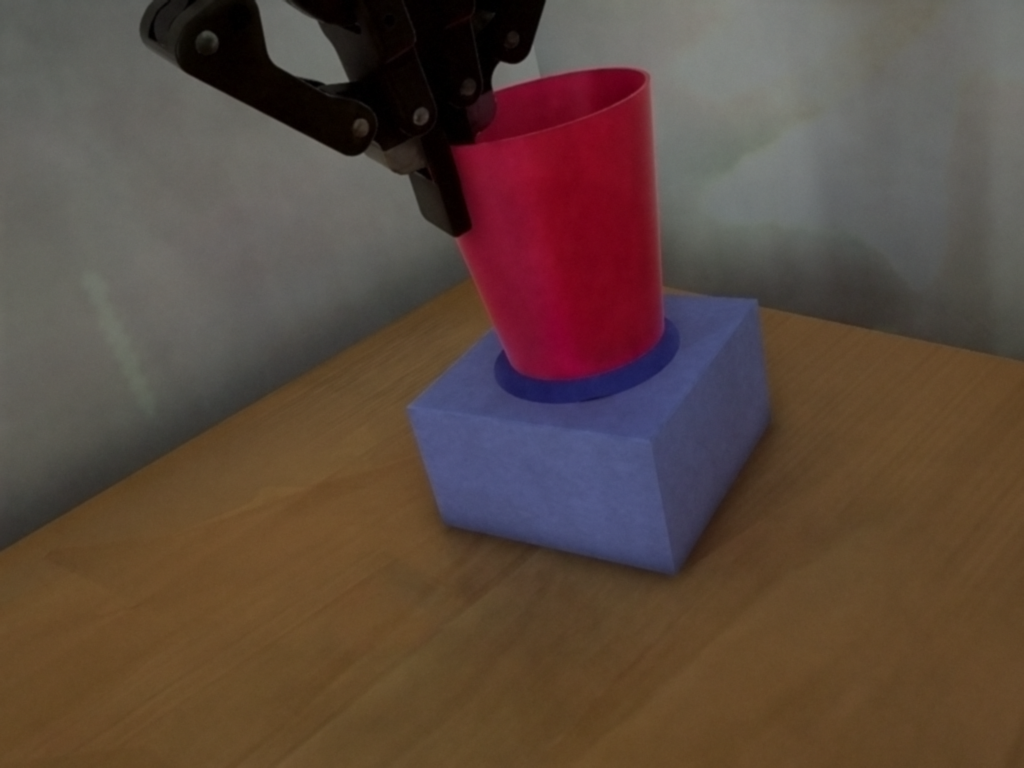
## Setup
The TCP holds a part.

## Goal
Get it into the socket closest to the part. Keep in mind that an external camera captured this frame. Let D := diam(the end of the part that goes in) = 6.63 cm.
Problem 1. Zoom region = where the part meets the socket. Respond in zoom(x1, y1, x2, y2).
zoom(320, 60, 810, 550)
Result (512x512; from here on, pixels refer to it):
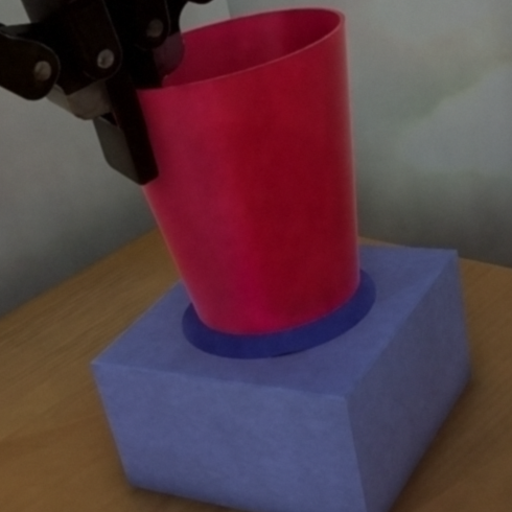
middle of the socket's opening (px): (277, 304)
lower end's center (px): (277, 293)
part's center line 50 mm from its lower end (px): (244, 155)
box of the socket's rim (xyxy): [181, 258, 376, 359]
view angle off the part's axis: 64.7°
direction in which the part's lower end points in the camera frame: [0.24, 0.86, 0.45]
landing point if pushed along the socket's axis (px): (279, 303)
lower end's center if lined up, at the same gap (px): (275, 294)
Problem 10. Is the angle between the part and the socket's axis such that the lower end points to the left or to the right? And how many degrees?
right, 1.2°
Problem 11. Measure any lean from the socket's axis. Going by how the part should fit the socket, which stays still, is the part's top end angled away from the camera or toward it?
The top end is angled 2.5 degrees away from the camera.
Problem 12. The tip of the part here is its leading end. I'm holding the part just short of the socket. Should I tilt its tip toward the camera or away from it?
Away from the camera.
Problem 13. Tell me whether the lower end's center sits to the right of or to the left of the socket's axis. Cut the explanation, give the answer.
right
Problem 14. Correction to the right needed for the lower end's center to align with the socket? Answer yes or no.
no
